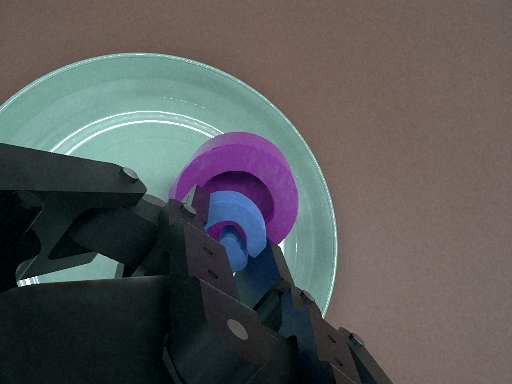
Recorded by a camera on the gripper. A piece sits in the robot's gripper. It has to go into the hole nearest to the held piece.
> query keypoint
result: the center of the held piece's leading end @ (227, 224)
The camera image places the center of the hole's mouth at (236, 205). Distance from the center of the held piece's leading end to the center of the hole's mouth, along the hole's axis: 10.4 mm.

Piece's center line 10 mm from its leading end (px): (225, 235)
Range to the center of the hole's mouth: 17.2 cm
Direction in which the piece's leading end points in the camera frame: [-0.01, -0.34, 0.94]
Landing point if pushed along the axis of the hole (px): (228, 215)
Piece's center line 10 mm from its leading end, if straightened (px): (225, 235)
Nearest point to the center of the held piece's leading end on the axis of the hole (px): (235, 214)

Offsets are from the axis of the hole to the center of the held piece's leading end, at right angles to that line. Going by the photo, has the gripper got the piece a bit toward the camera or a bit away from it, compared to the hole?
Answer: A bit away from the camera, 5.1 mm.

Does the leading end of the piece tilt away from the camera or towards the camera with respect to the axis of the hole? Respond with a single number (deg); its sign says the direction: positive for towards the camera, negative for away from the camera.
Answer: 0
